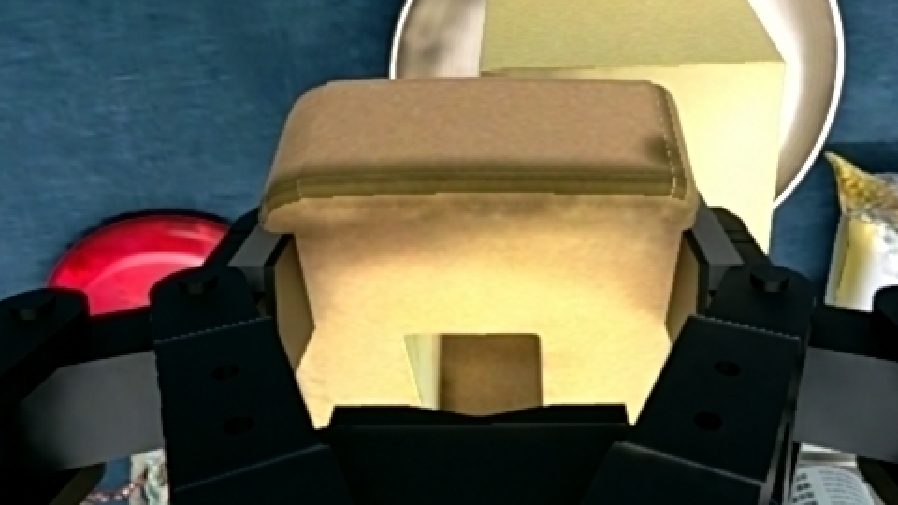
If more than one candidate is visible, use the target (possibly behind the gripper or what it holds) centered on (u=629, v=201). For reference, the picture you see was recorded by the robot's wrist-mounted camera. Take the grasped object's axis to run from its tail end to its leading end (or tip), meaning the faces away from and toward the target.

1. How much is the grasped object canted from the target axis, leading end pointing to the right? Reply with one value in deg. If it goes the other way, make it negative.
1

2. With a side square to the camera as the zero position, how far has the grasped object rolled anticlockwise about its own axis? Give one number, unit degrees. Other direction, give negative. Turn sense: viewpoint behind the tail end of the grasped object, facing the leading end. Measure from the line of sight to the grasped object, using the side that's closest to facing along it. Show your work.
Across its leading end, its midline runs from (327, 266) to (643, 264)
Square to the camera, that would run from (326, 262) to (642, 267)
So it's rolled about 2° anticlockwise
=> 2

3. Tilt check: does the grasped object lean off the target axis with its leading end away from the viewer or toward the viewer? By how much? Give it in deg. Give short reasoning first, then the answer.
If it were straight, the grasped object would be seen about 38° from end-on
It's seen about 51° from end-on
Its tail end leans 51 - 38 = 13° away from the viewer, so its leading end points toward the viewer
=> Toward, 13°

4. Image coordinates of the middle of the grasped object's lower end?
(486, 265)

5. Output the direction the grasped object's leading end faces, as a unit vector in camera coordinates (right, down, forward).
[-0.02, -0.60, 0.80]

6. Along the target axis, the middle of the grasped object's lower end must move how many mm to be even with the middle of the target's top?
20.1 mm

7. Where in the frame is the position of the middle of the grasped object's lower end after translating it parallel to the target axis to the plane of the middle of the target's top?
(488, 212)

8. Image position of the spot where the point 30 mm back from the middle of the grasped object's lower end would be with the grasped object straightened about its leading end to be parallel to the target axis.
(481, 368)

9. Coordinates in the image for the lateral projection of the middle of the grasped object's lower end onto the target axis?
(641, 253)
